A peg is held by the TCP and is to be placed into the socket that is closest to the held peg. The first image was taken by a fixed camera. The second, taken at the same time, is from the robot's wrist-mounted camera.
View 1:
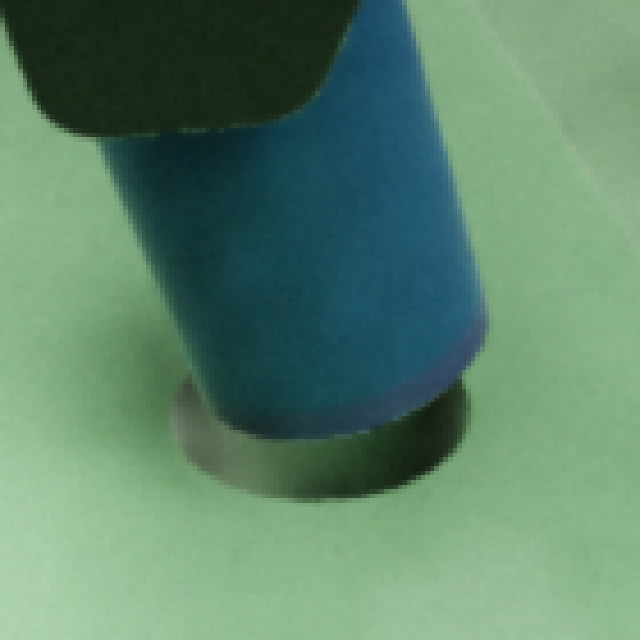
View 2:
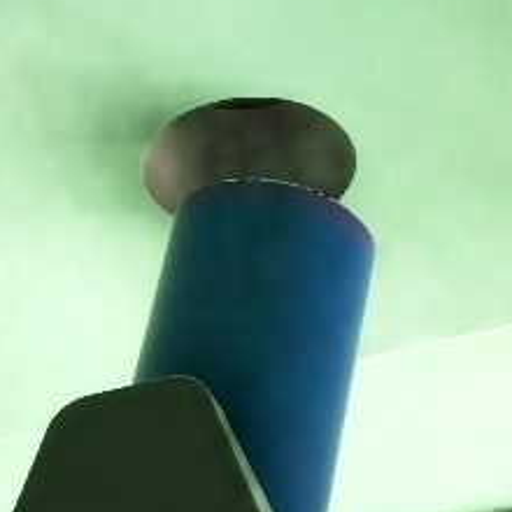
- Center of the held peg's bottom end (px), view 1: (344, 348)
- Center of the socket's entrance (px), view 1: (320, 405)
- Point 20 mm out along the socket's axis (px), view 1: (309, 76)
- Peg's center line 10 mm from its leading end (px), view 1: (292, 191)
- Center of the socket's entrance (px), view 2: (249, 169)
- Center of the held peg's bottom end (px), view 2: (275, 234)
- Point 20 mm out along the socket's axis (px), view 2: (262, 382)
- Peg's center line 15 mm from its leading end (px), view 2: (239, 402)
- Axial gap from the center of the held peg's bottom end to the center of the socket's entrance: 5 mm
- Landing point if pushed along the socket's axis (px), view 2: (271, 183)
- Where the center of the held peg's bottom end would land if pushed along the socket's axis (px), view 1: (345, 426)
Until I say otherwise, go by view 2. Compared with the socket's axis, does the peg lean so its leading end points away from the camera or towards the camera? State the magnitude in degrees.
Towards, 4°
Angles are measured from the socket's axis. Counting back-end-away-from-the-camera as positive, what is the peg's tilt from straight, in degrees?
4 degrees
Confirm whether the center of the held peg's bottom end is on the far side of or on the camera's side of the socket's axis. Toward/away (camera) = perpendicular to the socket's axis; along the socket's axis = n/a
Far side
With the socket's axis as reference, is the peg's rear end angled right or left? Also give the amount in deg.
Left, 14°
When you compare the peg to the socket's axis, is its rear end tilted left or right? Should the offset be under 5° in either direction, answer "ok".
Left
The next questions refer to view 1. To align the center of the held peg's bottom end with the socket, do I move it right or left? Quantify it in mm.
Left, 1 mm
